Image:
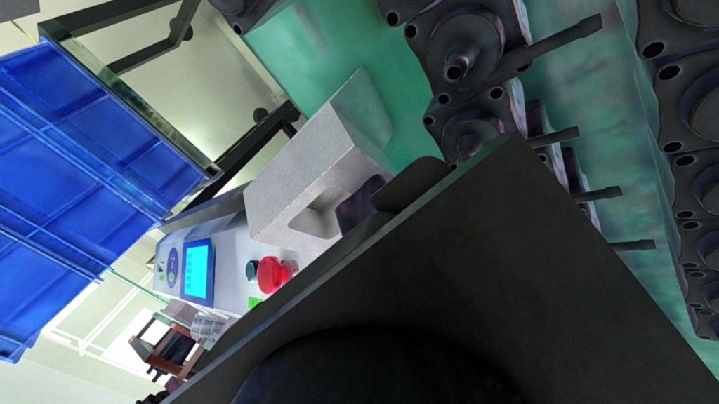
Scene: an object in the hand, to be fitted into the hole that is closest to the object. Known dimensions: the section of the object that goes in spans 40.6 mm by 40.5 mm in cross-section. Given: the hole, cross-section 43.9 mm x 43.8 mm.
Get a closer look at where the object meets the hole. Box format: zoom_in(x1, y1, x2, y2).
zoom_in(240, 60, 500, 320)
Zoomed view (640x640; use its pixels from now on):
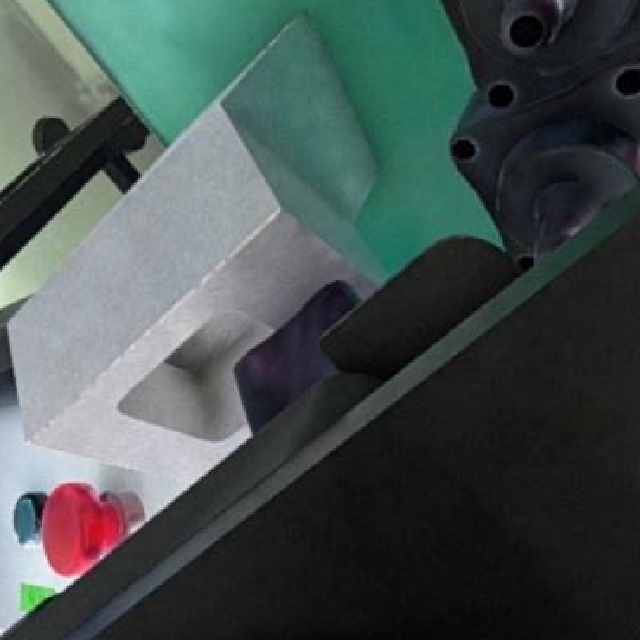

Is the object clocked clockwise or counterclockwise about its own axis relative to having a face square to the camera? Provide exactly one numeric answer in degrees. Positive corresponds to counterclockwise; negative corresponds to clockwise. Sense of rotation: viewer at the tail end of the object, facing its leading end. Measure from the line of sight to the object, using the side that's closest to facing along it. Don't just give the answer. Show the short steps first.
Across its leading end, its midline runs from (270,394) to (377,306)
Square to the camera, that would run from (259,384) to (385,318)
So it's rolled about 19° counterclockwise
=> 19

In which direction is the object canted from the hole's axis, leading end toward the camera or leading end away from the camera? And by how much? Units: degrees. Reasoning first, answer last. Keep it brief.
If it were straight, the object would be seen about 56° from end-on
It's seen about 51° from end-on
Its tail end leans 56 - 51 = 5° toward the camera, so its leading end points away from the camera
=> Away, 5°

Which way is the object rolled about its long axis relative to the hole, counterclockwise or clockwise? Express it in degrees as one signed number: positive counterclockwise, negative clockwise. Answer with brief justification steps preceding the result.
Across its leading end, its midline runs from (270,394) to (377,306)
Matched to the hole, that would run from (271,395) to (376,305)
So it's rolled about 1° clockwise
=> -1

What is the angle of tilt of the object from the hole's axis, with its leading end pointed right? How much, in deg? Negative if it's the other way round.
1

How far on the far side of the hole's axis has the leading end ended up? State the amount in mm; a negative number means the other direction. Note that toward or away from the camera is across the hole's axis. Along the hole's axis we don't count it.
-2.6

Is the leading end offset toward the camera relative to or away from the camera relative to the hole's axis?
Toward

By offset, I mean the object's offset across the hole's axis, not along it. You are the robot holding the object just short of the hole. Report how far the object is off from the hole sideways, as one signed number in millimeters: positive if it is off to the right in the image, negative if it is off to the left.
+27.6 mm
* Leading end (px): (322,351)
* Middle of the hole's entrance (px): (223,383)
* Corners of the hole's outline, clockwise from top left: (108,410), (227,302), (326,359), (220,445)
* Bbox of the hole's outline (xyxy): [108, 302, 326, 445]
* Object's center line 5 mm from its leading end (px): (329,364)
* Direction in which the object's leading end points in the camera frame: [-0.33, -0.68, 0.65]
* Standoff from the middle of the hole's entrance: 6.2 mm
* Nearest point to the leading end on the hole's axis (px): (230,400)
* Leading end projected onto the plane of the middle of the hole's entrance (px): (313,335)
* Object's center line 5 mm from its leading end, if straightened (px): (329,365)
